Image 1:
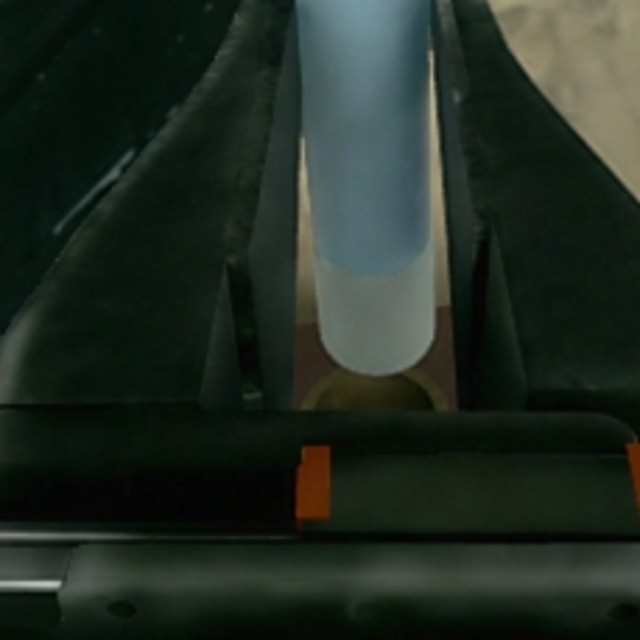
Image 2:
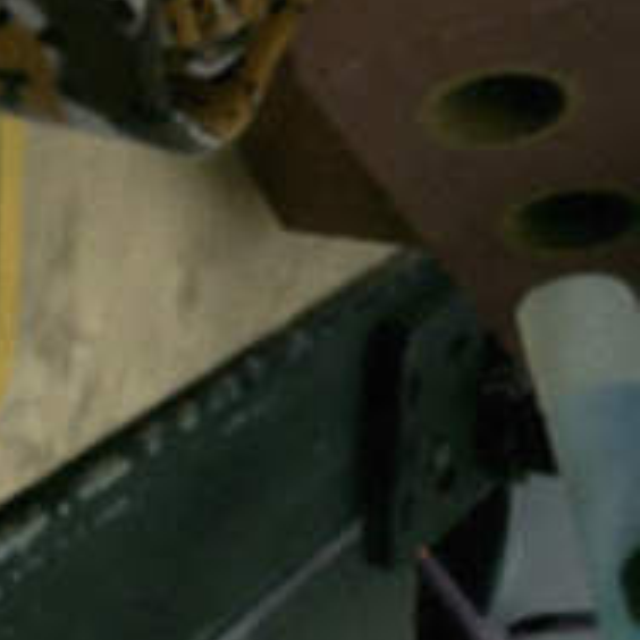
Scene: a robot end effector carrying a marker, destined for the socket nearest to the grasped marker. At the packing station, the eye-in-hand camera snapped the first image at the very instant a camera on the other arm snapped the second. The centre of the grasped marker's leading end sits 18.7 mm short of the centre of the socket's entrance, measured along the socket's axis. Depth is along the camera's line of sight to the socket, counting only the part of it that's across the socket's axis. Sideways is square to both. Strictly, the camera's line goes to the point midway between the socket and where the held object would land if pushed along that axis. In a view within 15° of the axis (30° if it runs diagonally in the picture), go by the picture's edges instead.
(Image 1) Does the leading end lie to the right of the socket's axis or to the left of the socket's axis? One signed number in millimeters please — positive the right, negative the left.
+2.1
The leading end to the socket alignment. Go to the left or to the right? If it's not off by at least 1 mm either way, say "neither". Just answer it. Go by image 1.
Left
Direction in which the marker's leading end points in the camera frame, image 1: [0.08, 0.77, 0.63]
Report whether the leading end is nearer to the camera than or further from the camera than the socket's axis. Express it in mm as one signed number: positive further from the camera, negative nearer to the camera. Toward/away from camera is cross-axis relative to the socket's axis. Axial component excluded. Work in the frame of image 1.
+2.2
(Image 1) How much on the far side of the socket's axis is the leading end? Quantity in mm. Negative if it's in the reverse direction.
+2.2
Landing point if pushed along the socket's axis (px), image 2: (559, 218)
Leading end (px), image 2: (573, 299)
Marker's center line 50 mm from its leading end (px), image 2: (634, 524)
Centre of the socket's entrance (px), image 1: (373, 415)
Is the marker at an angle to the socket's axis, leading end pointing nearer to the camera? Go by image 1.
No
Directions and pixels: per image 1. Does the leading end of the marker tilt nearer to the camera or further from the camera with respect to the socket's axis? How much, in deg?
Further, 4 degrees
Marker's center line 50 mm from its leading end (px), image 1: (365, 117)
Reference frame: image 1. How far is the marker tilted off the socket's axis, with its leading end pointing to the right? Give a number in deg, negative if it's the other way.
-1
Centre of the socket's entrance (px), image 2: (574, 221)
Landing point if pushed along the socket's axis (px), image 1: (383, 405)
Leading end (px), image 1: (377, 334)
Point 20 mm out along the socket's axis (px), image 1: (366, 339)
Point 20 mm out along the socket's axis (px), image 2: (589, 307)
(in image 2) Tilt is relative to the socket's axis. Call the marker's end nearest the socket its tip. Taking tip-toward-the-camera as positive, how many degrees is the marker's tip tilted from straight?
-2 degrees
